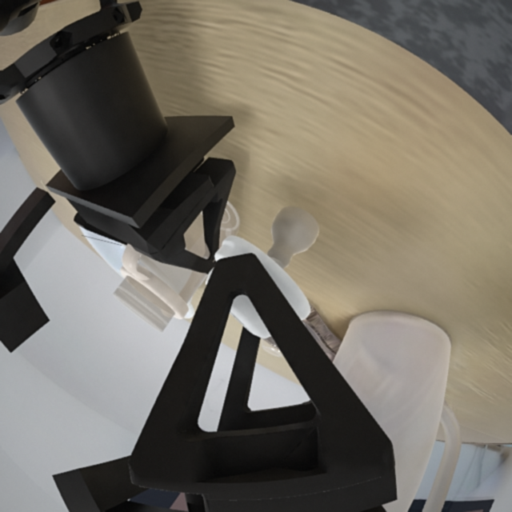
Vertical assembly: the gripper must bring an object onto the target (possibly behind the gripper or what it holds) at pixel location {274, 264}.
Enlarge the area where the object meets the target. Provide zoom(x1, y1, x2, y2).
zoom(190, 190, 340, 340)
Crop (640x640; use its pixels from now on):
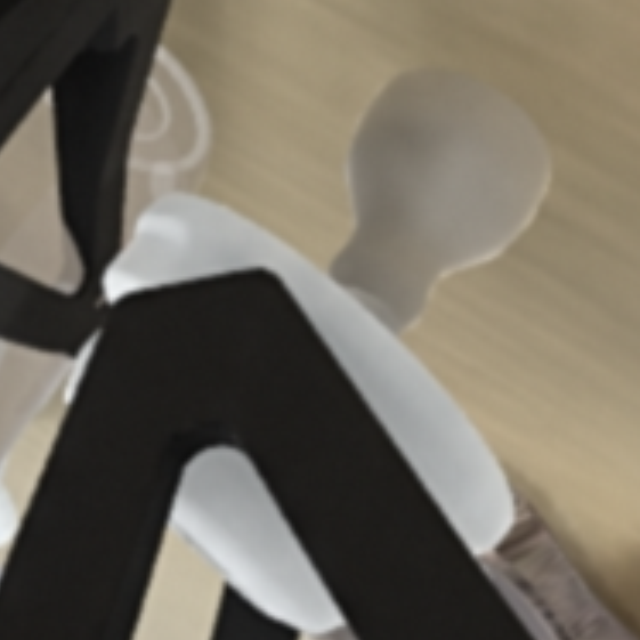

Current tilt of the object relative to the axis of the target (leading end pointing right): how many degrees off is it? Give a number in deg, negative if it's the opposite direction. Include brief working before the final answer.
Leading end at [329, 368]
20 mm back along its center line: [201, 503]
If it were straight, that would be at [238, 522]
The difference has a component of 42.6 px left
At about 9.78 px/mm, that's 42.6 / 9.78 = 4.4 mm
Its back end leans asin(4.4 / 20) = 13° that way, so its leading end points right
Answer: 13

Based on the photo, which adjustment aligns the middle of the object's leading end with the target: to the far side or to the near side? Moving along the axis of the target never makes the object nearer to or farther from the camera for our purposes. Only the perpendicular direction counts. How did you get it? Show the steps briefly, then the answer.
Leading end at [329, 368], target at [359, 318]
Gap along the axis ≈ 8.3 mm
Pushed straight on, it lands at [363, 310]
Its miss has a component of 9.1 px to the near side
Scale that way ≈ 4.37 px/mm
Offset = 9.1 / 4.37 = 2.1 mm
Answer: far side

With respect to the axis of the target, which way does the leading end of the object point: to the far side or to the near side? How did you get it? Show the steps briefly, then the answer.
If it were straight, the object would be seen about 64° from end-on
It's seen about 76° from end-on
Its back end leans 76 - 64 = 12° to the far side, so its leading end points to the near side
Answer: near side
